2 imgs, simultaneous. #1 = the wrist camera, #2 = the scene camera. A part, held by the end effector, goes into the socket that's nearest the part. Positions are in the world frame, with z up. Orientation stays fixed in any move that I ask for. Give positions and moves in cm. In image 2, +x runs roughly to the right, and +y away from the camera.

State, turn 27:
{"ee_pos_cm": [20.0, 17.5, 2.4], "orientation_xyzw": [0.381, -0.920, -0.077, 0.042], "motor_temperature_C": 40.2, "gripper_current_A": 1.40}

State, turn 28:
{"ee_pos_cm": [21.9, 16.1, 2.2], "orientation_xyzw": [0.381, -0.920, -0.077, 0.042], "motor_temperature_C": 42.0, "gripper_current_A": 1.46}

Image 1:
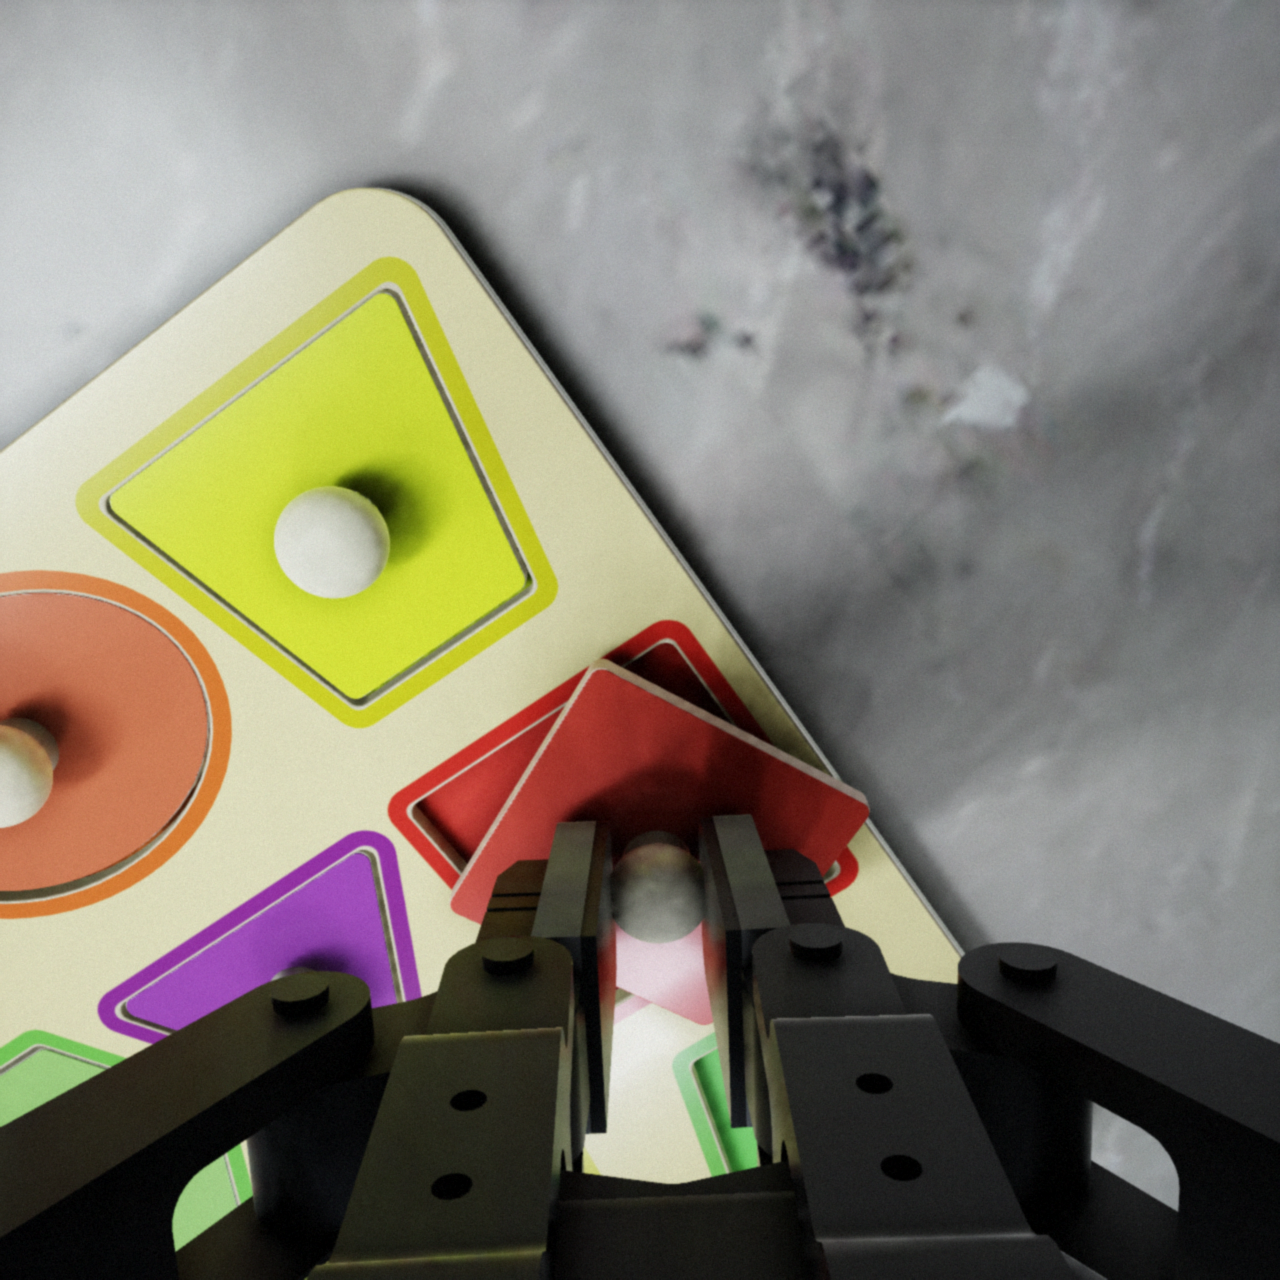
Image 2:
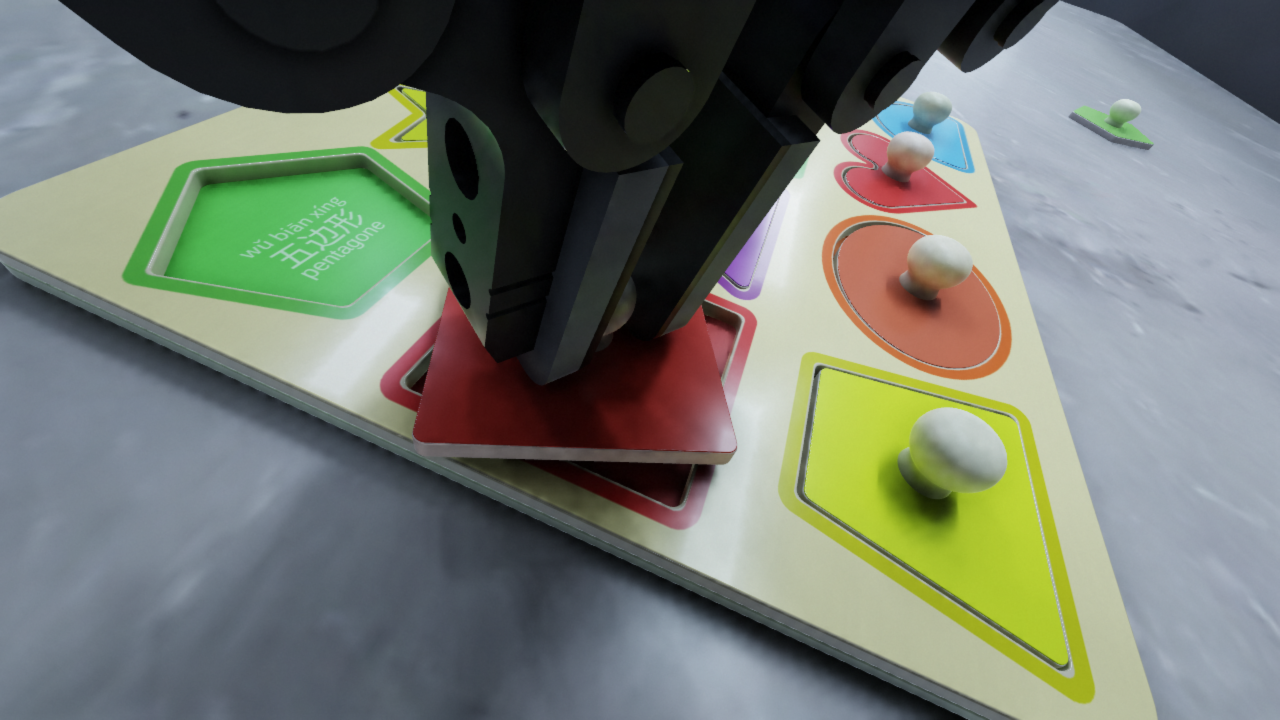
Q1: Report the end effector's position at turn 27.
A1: [20.0, 17.5, 2.4]

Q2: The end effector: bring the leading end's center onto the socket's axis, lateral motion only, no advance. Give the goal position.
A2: [22.2, 16.4, 2.2]

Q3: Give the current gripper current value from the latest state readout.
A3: 1.46 A

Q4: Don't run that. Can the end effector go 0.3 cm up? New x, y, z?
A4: [21.9, 16.1, 2.5]
